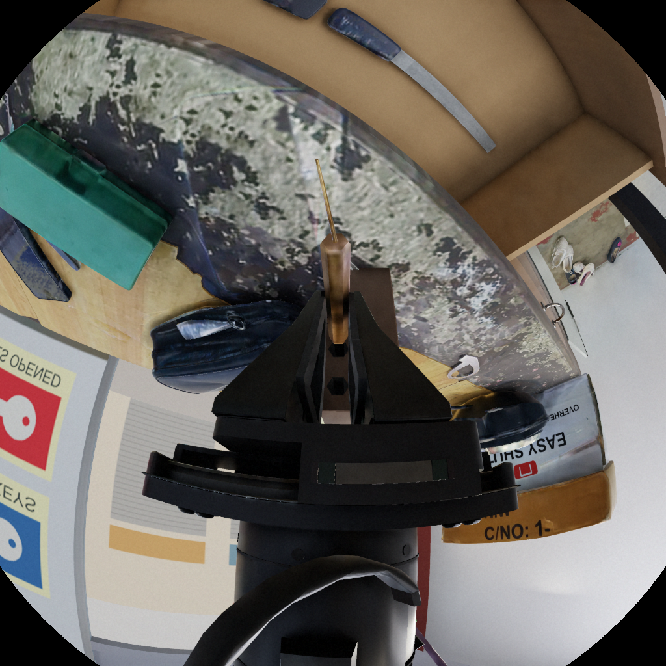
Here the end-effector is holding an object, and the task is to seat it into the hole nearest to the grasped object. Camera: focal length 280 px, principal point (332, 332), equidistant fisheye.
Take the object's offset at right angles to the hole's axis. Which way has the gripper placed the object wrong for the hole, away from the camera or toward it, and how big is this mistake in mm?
Away from the camera, 2.4 mm.

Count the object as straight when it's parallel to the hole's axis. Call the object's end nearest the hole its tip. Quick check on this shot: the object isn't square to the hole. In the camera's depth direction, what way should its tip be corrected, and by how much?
Toward the camera, 5°
